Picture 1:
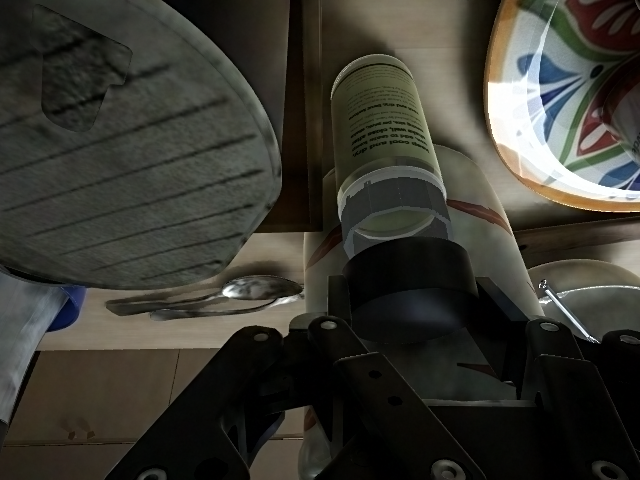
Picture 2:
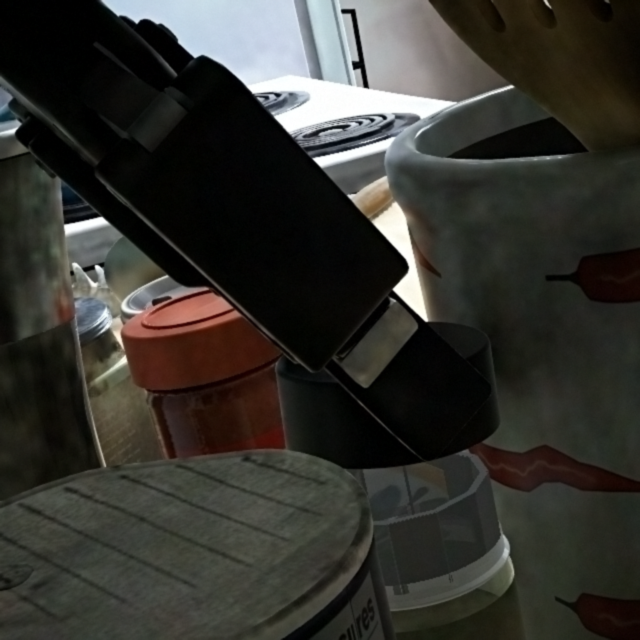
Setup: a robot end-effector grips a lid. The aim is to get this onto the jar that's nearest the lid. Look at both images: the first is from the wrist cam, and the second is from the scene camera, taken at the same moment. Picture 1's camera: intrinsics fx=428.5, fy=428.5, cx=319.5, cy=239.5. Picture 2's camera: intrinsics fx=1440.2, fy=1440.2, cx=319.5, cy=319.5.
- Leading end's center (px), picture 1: (404, 272)
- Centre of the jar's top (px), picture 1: (398, 243)
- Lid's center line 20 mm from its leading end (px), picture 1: (412, 320)
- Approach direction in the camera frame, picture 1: [-0.02, -0.78, 0.63]
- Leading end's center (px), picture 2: (392, 431)
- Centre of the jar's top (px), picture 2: (394, 483)
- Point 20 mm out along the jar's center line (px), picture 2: (377, 404)
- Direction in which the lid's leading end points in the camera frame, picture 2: [0.15, 0.96, 0.24]
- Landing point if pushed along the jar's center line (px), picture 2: (402, 479)
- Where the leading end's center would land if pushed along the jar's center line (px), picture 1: (399, 247)

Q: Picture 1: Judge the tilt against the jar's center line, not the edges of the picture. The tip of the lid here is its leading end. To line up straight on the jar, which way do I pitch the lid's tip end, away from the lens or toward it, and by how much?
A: Away from the lens, 4°

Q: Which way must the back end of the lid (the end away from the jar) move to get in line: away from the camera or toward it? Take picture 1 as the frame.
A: Toward it

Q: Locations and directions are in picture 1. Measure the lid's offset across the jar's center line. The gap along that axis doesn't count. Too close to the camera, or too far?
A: Too far.

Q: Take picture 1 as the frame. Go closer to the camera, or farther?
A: Closer.

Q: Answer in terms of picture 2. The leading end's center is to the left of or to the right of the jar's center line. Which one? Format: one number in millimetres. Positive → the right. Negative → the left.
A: +2.1

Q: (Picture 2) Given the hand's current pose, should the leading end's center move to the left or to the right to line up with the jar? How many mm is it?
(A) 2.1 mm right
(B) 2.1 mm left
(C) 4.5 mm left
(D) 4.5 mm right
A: B

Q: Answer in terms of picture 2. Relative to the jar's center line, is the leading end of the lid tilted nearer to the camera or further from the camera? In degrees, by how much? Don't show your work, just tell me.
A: Nearer, 2°

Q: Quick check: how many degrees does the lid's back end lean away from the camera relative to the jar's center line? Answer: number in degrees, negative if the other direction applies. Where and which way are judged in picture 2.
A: +2
